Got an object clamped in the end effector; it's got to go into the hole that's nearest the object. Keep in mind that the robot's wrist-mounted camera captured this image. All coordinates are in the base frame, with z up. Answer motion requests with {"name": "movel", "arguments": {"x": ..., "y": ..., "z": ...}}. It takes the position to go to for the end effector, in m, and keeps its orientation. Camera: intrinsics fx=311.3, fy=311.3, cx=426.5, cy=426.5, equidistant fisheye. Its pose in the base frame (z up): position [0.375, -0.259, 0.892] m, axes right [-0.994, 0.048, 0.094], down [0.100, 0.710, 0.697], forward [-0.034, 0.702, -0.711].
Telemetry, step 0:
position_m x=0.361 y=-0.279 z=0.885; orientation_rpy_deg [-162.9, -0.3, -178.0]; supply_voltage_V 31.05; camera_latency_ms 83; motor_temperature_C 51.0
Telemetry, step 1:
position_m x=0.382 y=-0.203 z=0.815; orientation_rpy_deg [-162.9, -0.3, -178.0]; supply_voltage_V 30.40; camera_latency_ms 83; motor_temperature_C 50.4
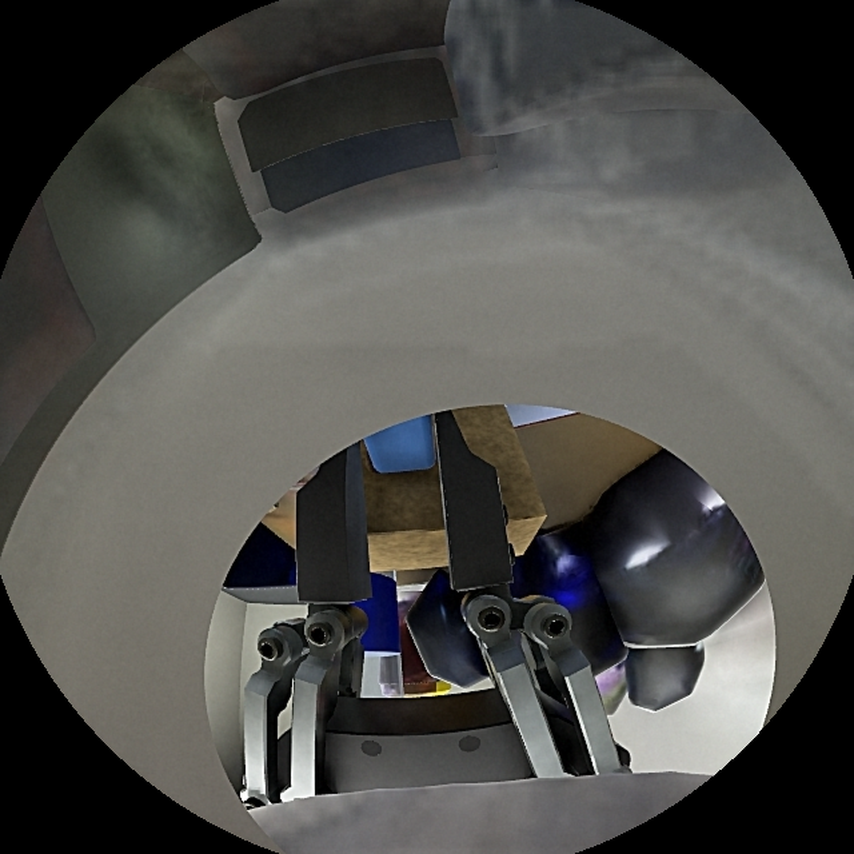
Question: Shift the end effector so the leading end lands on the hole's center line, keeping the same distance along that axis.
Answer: {"name": "movel", "arguments": {"x": 0.385, "y": -0.203, "z": 0.811}}

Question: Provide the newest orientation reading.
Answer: [-162.9, -0.3, -178.0]
